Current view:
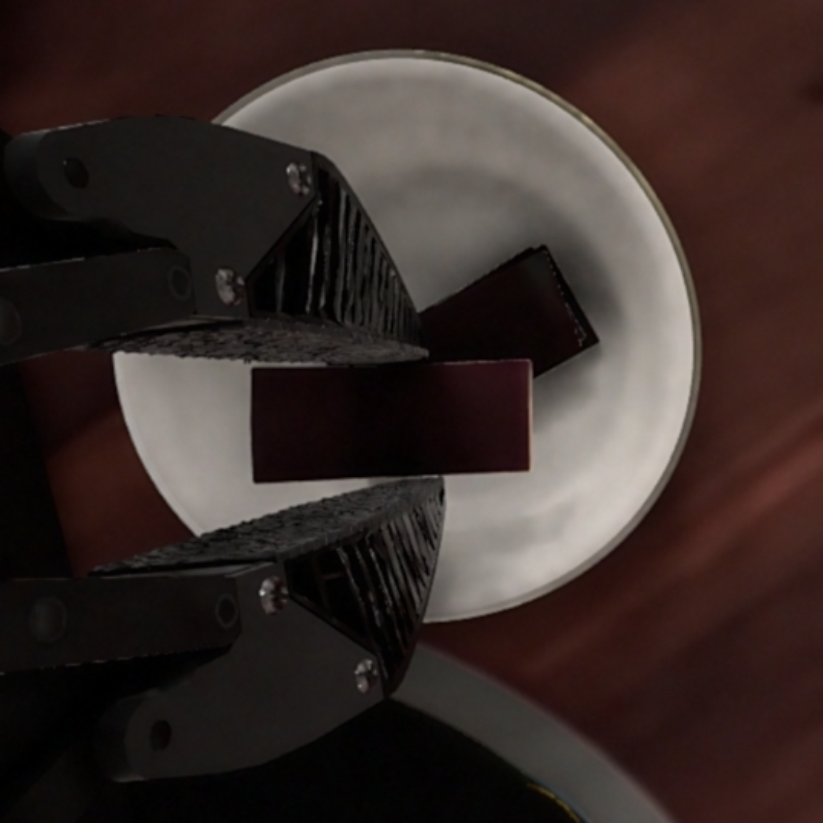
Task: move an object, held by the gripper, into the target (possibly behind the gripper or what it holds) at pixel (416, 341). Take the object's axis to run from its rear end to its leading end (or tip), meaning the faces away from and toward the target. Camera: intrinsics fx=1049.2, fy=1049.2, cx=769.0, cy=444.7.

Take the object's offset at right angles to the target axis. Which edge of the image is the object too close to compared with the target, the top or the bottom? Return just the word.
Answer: bottom
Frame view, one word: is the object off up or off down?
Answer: down
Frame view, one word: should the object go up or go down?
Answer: up
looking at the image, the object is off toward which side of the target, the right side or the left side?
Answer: the left side
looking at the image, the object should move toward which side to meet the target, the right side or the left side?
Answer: the right side
